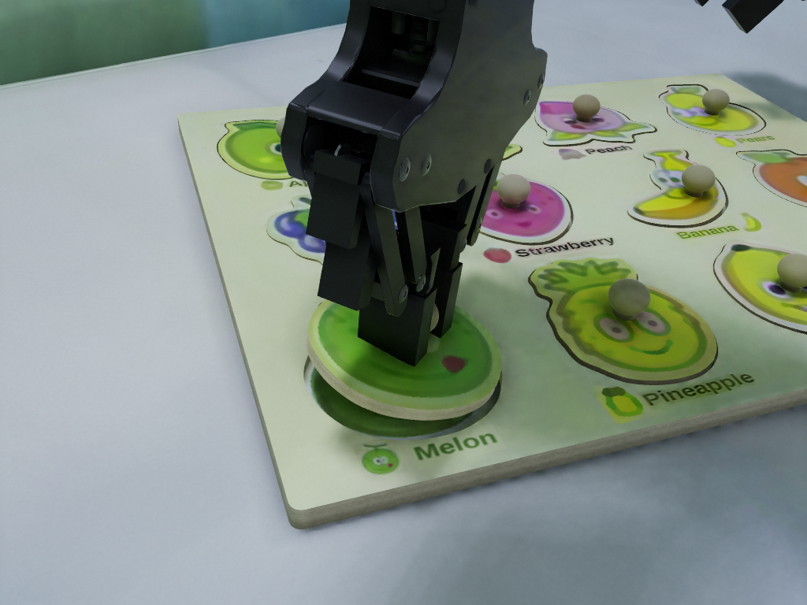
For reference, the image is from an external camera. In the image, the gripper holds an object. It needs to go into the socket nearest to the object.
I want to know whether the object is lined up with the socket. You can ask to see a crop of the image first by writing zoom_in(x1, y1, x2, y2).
zoom_in(260, 150, 610, 500)
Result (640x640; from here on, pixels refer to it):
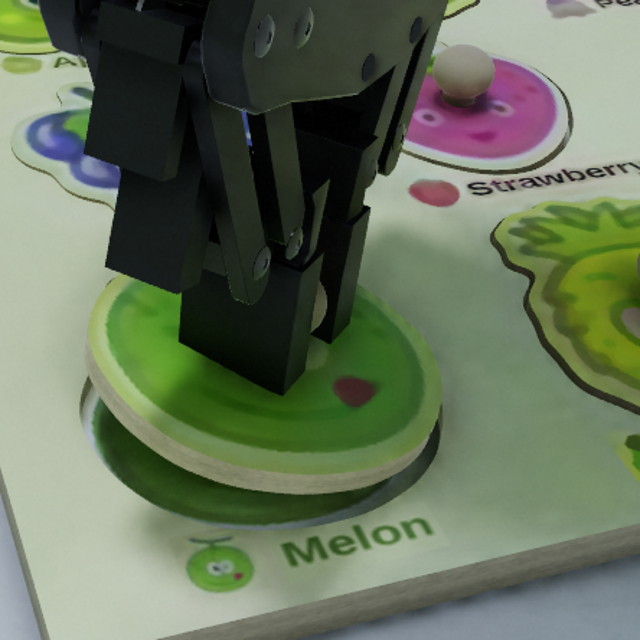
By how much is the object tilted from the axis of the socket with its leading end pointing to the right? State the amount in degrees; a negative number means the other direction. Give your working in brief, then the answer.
Leading end at (246, 342)
10 mm back along its center line: (262, 291)
If it were straight, that would be at (250, 290)
The difference has a component of 11.9 px to the right
At about 6.7 px/mm, that's 11.9 / 6.7 = 1.8 mm
Its top leans asin(1.8 / 10) = 10° that way, so its leading end points to the left
So: -10
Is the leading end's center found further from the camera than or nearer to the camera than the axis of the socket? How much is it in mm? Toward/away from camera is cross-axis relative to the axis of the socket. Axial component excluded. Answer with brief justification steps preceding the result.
Leading end at (246, 342), socket at (248, 376)
Gap along the axis ≈ 6.6 mm
Pushed straight in, it lands at (243, 374)
Its miss has a component of 1.6 px further from the camera
Scale that way ≈ 4.2 px/mm
Offset = 1.6 / 4.2 = 0.4 mm
So: 0.4 mm further
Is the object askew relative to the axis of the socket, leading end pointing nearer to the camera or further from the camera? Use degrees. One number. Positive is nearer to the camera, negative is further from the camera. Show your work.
If it were straight, the object would be seen about 50° from end-on
It's seen about 52° from end-on
Its top leans 52 - 50 = 2° further from the camera, so its leading end points nearer to the camera
So: 2
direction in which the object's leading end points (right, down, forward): [-0.25, 0.78, 0.58]
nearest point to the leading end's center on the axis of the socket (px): (250, 344)
